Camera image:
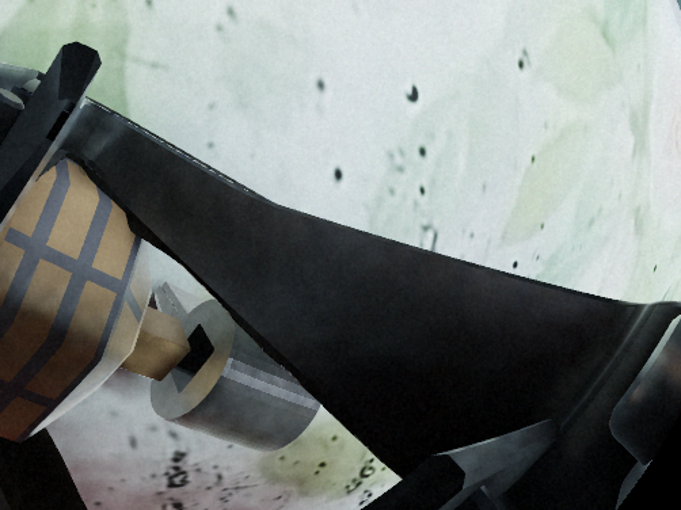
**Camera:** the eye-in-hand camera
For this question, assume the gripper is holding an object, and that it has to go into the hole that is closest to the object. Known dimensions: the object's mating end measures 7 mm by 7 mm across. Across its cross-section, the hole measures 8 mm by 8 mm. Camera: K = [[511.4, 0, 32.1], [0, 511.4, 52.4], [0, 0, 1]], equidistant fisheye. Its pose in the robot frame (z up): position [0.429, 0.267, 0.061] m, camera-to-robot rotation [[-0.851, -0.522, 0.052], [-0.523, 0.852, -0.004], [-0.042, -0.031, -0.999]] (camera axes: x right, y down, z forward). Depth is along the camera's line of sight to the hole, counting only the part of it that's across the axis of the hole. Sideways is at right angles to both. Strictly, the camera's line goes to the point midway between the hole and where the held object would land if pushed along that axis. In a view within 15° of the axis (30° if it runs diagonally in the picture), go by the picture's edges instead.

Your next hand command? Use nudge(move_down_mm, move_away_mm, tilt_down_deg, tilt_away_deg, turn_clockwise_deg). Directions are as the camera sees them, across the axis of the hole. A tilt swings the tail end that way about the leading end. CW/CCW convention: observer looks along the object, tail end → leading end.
nudge(-0.1, -2.3, -3, 6, -8)
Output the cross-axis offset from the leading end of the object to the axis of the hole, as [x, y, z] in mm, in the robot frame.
[0.0, -1.0, 2.1]
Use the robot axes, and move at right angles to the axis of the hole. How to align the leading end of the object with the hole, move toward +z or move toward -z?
+z
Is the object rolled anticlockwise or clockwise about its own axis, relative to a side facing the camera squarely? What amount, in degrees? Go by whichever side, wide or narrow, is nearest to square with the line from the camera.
32 degrees clockwise
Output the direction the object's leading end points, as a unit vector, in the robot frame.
[-0.99, -0.03, -0.12]
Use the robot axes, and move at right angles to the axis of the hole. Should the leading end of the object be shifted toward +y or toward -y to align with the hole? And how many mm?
1.0 mm -y
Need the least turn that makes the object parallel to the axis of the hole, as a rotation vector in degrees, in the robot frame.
[0, 7, -1]
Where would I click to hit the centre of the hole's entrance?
(190, 357)
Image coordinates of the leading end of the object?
(171, 350)
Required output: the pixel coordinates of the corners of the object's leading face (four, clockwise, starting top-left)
(180, 318), (192, 349), (160, 383), (151, 351)
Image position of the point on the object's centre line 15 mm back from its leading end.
(80, 314)
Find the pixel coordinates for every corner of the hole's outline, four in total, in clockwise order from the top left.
(199, 322), (215, 349), (179, 394), (167, 364)
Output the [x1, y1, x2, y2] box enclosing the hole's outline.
[167, 322, 215, 394]
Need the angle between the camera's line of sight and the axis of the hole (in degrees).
61
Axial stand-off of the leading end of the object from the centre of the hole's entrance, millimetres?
2.0 mm
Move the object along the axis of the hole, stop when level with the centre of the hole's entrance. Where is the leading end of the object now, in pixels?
(182, 355)
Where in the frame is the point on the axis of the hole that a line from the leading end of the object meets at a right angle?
(178, 352)
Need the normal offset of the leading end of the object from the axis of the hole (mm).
2.3
